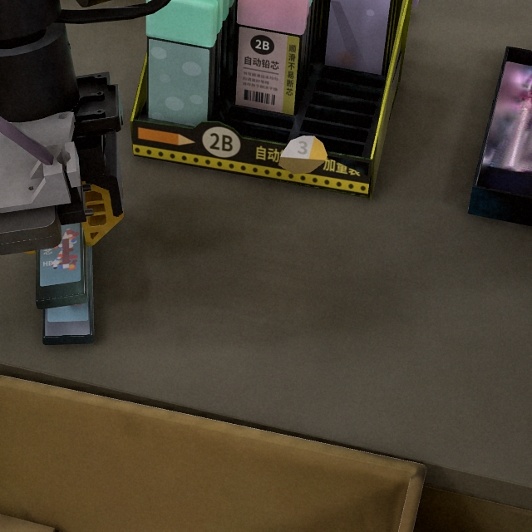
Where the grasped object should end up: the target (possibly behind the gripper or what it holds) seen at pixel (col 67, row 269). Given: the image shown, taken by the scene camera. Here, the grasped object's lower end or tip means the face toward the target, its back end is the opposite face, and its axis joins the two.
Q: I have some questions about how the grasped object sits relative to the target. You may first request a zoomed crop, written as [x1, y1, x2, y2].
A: [0, 120, 240, 360]
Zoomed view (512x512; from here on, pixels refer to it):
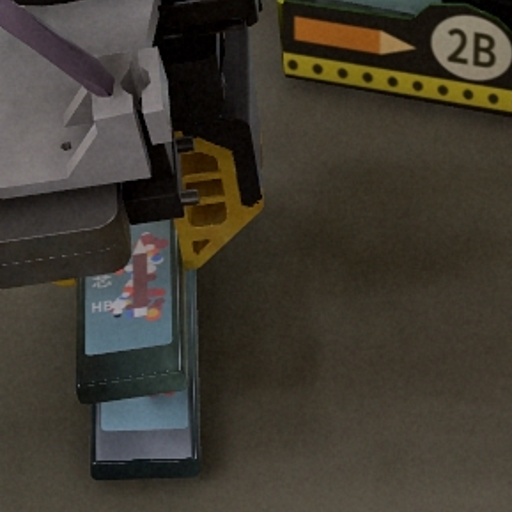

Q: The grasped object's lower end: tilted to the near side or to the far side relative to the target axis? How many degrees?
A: near side, 5 degrees

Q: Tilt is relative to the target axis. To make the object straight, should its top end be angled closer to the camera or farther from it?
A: It should be angled closer to the camera.

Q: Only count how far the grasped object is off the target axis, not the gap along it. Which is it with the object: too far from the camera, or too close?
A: Too far from the camera, 3.1 mm.

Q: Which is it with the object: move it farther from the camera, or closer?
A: Move it closer to the camera, 3.1 mm.

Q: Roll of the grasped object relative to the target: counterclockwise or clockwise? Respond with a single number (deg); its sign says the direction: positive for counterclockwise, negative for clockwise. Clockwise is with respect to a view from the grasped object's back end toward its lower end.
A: 0

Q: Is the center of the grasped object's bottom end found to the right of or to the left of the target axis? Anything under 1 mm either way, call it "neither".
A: left

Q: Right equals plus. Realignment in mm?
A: 2.4 mm

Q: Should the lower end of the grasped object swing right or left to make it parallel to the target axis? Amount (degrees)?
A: left, 8 degrees

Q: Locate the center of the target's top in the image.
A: (143, 320)

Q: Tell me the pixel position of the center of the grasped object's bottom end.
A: (133, 272)

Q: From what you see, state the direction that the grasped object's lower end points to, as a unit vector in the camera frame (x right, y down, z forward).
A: [0.10, 0.76, 0.64]

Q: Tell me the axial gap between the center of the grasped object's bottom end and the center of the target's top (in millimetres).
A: 16.2 mm

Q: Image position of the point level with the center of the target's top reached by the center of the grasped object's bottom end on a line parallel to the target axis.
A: (135, 313)
